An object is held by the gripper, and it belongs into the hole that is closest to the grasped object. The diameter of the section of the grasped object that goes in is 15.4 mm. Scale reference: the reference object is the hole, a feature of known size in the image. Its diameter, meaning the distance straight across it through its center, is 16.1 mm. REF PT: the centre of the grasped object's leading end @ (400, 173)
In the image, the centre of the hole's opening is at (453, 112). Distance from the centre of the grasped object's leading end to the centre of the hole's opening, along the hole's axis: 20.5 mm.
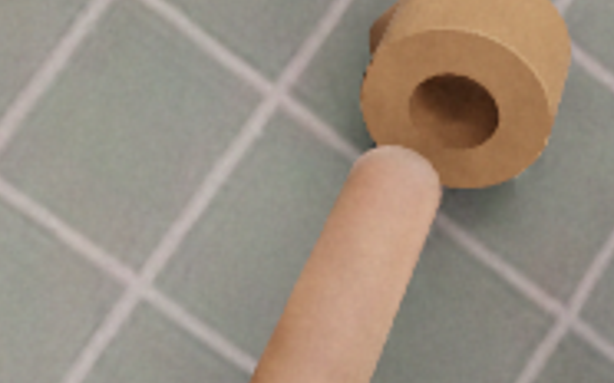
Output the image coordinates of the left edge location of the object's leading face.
(363, 158)
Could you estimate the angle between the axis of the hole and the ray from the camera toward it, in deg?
37
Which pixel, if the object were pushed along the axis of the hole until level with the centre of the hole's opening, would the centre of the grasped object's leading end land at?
(430, 102)
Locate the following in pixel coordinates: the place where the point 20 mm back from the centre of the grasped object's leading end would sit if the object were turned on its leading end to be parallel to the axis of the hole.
(367, 252)
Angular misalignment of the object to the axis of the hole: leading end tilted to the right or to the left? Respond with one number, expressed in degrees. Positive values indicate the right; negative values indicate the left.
1
